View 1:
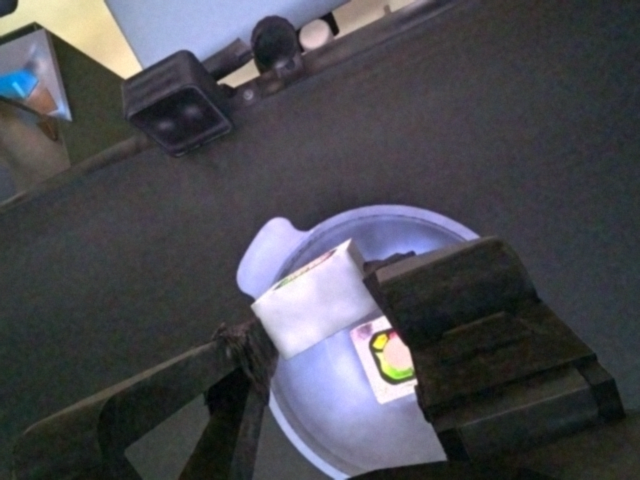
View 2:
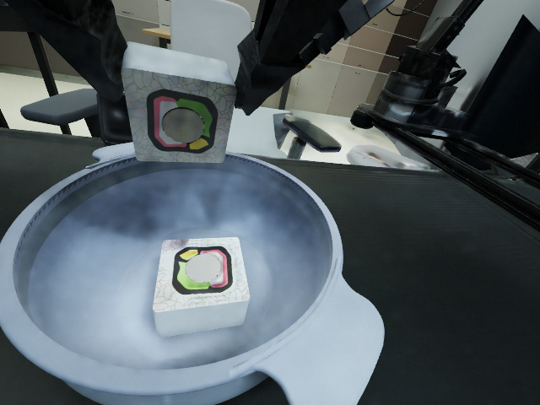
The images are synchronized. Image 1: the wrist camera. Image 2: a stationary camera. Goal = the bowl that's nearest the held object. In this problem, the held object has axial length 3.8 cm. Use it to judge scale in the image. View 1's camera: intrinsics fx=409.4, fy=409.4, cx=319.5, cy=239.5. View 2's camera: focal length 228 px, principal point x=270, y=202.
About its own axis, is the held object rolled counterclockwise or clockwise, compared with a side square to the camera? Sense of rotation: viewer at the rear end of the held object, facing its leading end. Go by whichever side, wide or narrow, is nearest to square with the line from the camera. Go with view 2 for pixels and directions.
Counterclockwise
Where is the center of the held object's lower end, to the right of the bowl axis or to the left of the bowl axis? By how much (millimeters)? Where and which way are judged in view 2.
8.6 mm left
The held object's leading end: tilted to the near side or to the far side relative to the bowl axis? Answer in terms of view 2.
Far side
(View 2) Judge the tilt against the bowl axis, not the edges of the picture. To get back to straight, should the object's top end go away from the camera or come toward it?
Away
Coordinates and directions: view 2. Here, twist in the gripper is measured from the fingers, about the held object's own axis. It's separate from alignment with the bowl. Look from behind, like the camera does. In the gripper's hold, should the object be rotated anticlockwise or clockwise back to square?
It should be rotated clockwise by 8 degrees.
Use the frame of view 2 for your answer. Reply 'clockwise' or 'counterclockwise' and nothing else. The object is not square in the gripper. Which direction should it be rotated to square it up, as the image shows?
clockwise
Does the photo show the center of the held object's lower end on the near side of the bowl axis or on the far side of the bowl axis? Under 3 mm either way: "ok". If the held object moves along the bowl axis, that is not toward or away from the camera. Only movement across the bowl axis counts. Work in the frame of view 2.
Far side
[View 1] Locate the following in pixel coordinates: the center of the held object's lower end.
x=327, y=283
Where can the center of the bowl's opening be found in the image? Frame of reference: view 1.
x=384, y=347
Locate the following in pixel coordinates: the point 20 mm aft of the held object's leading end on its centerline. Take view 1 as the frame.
x=320, y=294
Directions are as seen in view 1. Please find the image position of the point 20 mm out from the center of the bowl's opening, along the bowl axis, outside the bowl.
x=378, y=355
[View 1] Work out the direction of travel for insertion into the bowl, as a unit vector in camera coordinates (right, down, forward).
[0.27, 0.09, 0.96]
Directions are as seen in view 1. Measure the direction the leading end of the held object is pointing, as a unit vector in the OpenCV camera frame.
[0.13, -0.10, 0.99]
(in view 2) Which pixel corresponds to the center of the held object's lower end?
x=181, y=147
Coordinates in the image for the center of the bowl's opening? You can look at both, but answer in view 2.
x=202, y=210
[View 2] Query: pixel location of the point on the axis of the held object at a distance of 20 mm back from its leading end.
x=181, y=108
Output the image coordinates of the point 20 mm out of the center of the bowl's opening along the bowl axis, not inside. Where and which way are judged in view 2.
x=203, y=168
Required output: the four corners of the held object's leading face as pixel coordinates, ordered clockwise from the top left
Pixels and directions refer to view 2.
x=138, y=130, x=216, y=136, x=223, y=163, x=136, y=161
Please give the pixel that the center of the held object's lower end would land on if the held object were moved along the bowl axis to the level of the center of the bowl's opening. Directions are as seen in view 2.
x=182, y=170
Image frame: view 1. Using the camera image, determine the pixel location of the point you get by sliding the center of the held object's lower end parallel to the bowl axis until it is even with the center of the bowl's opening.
x=334, y=282
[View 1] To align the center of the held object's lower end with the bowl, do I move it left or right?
Right
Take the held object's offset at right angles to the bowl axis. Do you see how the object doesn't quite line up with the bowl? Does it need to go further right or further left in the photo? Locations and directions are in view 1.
It needs to go further right.
